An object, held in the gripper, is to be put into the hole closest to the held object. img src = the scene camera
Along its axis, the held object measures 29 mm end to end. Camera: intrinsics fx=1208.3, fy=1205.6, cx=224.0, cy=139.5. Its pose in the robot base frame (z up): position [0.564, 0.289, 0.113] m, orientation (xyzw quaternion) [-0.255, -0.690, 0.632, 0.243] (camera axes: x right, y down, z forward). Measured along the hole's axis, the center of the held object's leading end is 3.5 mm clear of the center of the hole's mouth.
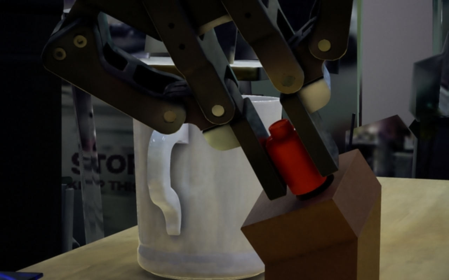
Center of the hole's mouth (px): (314, 186)
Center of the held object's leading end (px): (309, 184)
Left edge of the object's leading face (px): (292, 193)
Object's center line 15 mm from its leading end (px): (293, 152)
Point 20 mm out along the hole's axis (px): (289, 147)
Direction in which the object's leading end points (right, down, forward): [0.45, 0.85, 0.29]
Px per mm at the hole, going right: 2.5
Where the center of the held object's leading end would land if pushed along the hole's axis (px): (313, 191)

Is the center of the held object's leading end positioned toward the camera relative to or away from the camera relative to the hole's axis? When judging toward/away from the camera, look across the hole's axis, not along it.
Toward

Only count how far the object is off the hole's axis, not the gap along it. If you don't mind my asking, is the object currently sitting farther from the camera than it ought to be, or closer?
closer

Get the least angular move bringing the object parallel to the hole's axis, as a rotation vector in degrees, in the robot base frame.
[2, 5, 0]

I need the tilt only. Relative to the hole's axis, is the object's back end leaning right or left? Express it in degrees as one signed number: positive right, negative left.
5

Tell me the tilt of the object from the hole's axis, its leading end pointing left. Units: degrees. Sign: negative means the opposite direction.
5

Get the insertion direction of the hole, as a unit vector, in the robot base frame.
[-0.57, 0.17, -0.81]

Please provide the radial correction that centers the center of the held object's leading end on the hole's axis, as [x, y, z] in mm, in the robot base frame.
[-2.7, -2.1, 1.5]
